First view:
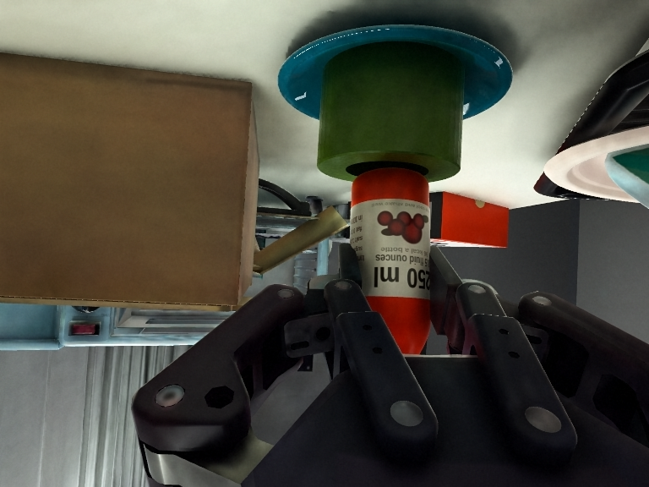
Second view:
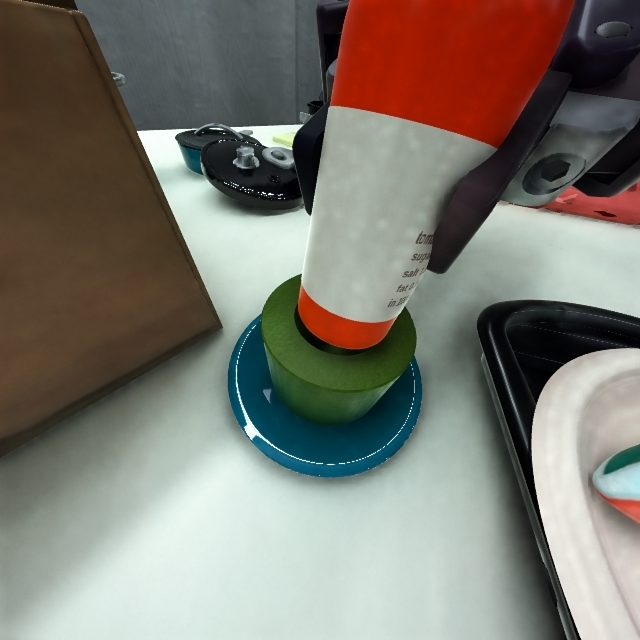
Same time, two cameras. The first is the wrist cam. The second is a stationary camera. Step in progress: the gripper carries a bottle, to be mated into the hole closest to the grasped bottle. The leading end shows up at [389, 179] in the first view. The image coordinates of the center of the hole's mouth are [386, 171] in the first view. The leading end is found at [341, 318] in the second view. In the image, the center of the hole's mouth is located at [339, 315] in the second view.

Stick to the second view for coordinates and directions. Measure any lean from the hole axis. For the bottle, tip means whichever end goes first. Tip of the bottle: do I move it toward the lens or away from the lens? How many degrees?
Away from the lens, 9°
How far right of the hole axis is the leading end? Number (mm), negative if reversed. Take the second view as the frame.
+0.8
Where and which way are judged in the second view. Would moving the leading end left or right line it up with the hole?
left
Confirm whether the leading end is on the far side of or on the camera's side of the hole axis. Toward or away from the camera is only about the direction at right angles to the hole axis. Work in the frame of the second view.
camera's side
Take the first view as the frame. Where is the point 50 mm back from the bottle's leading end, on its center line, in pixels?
[388, 292]
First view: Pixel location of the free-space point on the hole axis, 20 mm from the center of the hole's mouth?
[384, 216]
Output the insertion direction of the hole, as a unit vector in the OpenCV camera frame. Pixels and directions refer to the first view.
[0.06, -1.00, 0.03]
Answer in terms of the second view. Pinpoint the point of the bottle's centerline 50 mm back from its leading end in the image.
[403, 148]
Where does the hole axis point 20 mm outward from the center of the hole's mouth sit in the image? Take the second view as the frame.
[349, 275]
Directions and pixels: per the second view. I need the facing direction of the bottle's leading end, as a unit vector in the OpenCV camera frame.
[-0.20, 0.72, 0.66]
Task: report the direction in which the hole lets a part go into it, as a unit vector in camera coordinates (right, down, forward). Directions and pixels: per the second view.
[-0.09, 0.64, 0.77]
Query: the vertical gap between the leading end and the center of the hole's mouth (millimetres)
2.9 mm
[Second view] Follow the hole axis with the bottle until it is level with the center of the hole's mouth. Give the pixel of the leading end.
[340, 323]
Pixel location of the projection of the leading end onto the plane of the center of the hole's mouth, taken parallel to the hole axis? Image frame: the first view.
[390, 173]
